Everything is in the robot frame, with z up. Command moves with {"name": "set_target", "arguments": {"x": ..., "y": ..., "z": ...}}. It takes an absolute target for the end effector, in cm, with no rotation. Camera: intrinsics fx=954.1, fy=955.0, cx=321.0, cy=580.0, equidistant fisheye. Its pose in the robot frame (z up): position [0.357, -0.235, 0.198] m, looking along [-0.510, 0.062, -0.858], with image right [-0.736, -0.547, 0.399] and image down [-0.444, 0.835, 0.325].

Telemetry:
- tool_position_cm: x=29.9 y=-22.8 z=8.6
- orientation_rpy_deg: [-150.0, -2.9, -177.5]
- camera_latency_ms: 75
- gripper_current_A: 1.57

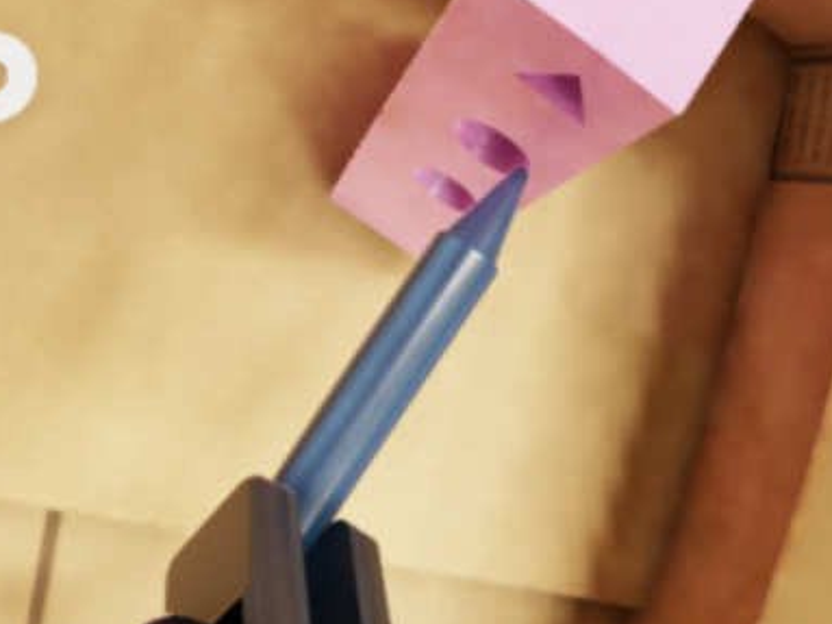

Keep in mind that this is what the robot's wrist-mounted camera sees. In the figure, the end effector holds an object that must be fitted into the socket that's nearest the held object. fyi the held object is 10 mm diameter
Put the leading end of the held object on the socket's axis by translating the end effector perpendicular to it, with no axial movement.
{"name": "set_target", "arguments": {"x": 30.1, "y": -22.8, "z": 7.8}}
